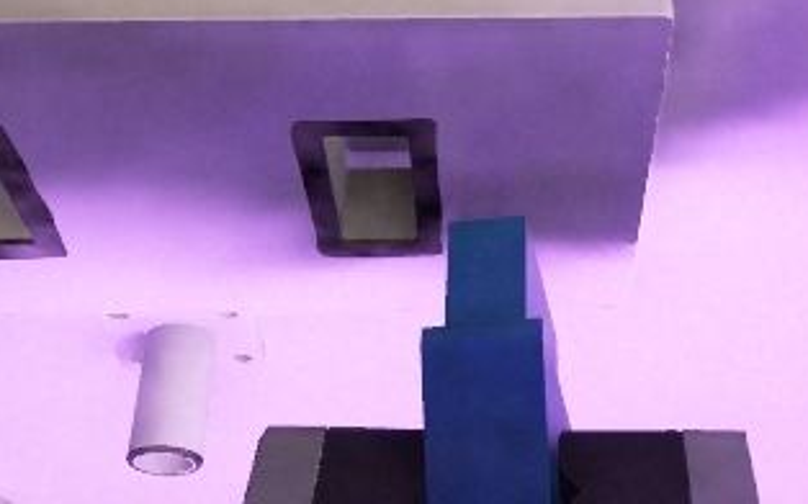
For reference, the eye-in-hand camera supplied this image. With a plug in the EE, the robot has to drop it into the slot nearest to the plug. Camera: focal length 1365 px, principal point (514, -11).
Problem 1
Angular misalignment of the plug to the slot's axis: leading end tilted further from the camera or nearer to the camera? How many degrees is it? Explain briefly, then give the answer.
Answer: If it were straight, the plug would be seen about 64° from end-on
It's seen about 56° from end-on
Its tail end leans 64 - 56 = 8° nearer to the camera, so its leading end points further from the camera
Answer: Further, 8°

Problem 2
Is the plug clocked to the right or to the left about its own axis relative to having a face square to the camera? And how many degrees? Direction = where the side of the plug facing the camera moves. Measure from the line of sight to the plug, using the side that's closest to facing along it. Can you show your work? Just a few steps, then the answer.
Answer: Across its leading end, its midline runs from (469, 287) to (542, 280)
Square to the camera, that would run from (468, 283) to (542, 284)
So it's rolled about 10° to the left
Answer: Left, 10°

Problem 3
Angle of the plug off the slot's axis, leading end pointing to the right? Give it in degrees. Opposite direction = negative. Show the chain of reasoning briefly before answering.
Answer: Leading end at (505, 284)
10 mm back along its center line: (504, 388)
If it were straight, that would be at (507, 396)
The difference has a component of 3.4 px to the left
At about 12.31 px/mm, that's 3.4 / 12.31 = 0.3 mm
Its tail end leans asin(0.3 / 10) = 2° that way, so its leading end points to the right
Answer: 2

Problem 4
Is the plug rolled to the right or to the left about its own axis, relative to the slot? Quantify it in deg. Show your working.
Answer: Across its leading end, its midline runs from (469, 287) to (542, 280)
Matched to the slot, that would run from (468, 283) to (542, 284)
So it's rolled about 10° to the left
Answer: Left, 10°

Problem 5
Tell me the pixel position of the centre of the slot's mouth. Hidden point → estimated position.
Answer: (372, 194)

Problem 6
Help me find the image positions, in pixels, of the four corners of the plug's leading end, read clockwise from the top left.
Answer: (448, 222), (525, 214), (557, 340), (487, 345)

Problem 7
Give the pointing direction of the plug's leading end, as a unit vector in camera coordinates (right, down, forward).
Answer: [0.00, -0.69, 0.73]

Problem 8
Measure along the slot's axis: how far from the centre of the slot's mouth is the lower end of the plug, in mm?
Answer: 8.9 mm

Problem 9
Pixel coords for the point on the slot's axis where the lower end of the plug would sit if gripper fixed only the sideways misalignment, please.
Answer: (368, 284)

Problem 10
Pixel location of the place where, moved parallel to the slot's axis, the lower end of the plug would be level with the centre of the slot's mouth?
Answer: (504, 194)
